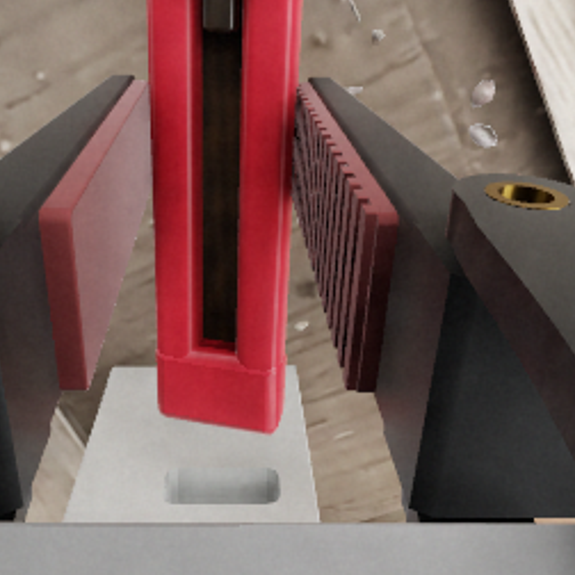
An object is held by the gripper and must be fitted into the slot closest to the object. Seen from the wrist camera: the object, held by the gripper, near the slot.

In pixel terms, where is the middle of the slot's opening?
x=221, y=485
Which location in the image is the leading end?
x=220, y=416
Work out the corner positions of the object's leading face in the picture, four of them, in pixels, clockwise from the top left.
x=171, y=394, x=283, y=413, x=274, y=441, x=156, y=419
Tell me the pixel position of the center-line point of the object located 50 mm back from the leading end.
x=221, y=217
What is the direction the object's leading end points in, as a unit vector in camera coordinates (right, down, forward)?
[-0.01, 0.94, 0.34]
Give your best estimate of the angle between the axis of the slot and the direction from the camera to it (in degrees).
46°
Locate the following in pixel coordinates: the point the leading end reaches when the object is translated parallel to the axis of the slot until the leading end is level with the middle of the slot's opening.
x=222, y=499
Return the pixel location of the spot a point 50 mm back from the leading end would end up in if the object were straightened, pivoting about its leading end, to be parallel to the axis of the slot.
x=214, y=219
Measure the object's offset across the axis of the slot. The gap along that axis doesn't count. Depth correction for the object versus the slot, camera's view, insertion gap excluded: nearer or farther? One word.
farther
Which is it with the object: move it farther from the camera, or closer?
Move it farther from the camera, 4.8 mm.
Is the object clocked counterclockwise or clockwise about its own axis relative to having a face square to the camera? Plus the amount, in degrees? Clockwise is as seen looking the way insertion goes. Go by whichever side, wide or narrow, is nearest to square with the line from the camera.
clockwise, 16°
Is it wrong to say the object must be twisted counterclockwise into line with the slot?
No
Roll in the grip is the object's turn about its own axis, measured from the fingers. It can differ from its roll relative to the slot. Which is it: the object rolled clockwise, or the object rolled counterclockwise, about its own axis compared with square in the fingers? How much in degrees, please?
clockwise, 16°
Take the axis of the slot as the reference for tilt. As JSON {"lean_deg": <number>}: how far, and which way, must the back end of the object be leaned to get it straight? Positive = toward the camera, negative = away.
{"lean_deg": 2}
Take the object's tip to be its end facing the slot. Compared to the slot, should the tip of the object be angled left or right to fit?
Right.
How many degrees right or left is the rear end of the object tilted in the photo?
2° right.
